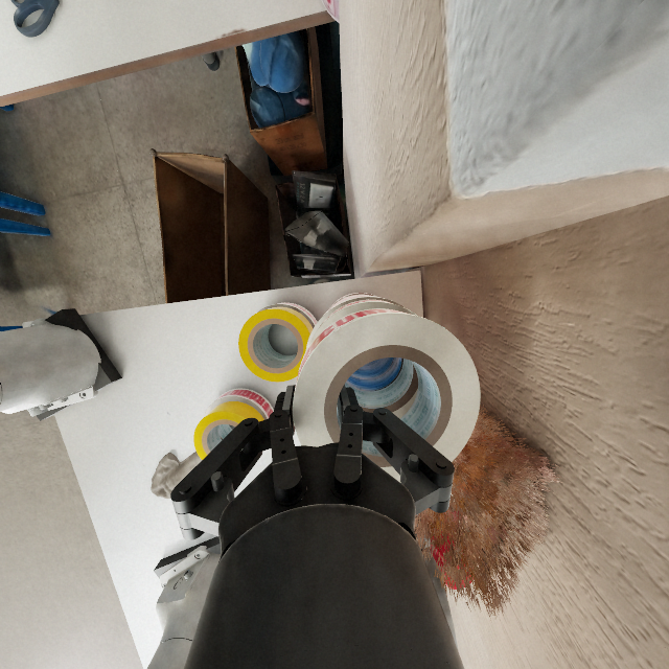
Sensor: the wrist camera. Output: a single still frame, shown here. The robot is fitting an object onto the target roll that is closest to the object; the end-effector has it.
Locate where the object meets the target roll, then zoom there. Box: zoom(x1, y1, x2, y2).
zoom(270, 230, 510, 470)
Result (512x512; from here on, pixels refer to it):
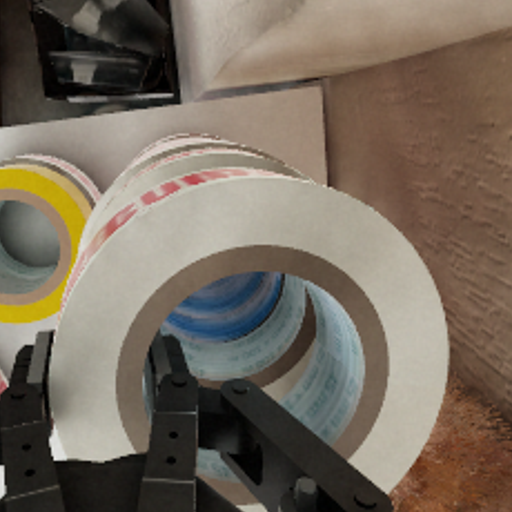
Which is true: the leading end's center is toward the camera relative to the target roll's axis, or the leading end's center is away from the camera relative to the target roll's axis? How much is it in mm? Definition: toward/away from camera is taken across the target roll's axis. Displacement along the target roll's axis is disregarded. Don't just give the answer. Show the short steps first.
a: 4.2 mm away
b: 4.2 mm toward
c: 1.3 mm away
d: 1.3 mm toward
Leading end at (226, 335), target roll at (220, 302)
Gap along the axis ≈ 28.7 mm
Pushed straight on, it lands at (219, 311)
Its miss has a component of 8.5 px away from the camera
Scale that way ≈ 2.03 px/mm
Offset = 8.5 / 2.03 = 4.2 mm
=> a
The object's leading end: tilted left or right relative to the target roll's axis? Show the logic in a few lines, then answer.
Leading end at (226, 335)
30 mm back along its center line: (246, 367)
If it were straight, that would be at (235, 368)
The difference has a component of 10.4 px right
At about 2.78 px/mm, that's 10.4 / 2.78 = 3.7 mm
Its back end leans asin(3.7 / 30) = 7° that way, so its leading end points left
=> Left
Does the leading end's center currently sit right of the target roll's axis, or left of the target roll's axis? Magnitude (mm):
Left, 1.9 mm
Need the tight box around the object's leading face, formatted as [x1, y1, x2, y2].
[57, 167, 387, 485]
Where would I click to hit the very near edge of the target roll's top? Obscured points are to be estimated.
(177, 159)
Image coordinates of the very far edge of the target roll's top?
(260, 433)
